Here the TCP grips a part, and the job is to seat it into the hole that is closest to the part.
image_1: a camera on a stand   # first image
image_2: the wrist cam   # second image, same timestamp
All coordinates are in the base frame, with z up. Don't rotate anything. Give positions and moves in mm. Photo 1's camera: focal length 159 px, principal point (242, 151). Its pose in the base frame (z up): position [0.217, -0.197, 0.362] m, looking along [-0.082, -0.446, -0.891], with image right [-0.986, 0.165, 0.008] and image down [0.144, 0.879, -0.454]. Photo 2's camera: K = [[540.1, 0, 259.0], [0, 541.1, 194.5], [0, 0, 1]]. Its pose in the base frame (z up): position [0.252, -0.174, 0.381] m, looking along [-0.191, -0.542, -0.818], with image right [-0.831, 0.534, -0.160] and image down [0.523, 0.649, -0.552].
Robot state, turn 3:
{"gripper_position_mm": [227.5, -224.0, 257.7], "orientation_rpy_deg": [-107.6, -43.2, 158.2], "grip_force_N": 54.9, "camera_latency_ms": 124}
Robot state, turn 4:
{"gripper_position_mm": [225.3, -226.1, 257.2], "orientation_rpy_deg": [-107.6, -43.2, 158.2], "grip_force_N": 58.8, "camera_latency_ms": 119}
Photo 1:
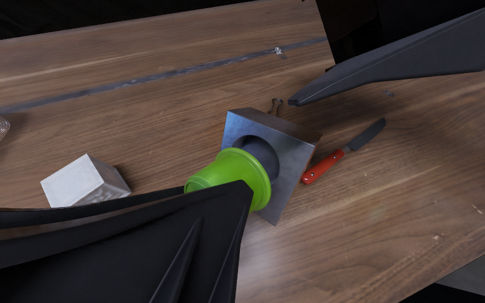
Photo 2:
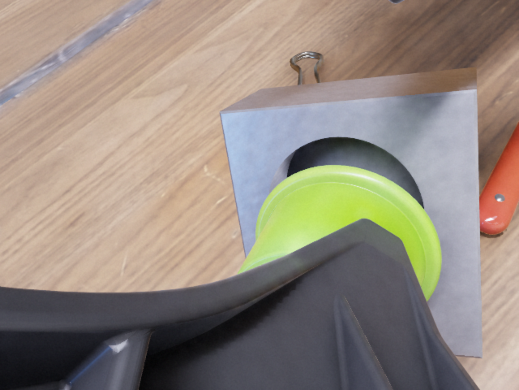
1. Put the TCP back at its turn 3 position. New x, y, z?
[227.5, -224.0, 257.7]

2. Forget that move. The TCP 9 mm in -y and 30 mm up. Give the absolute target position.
[225.3, -235.1, 287.2]

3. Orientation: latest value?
[-107.6, -43.2, 158.2]
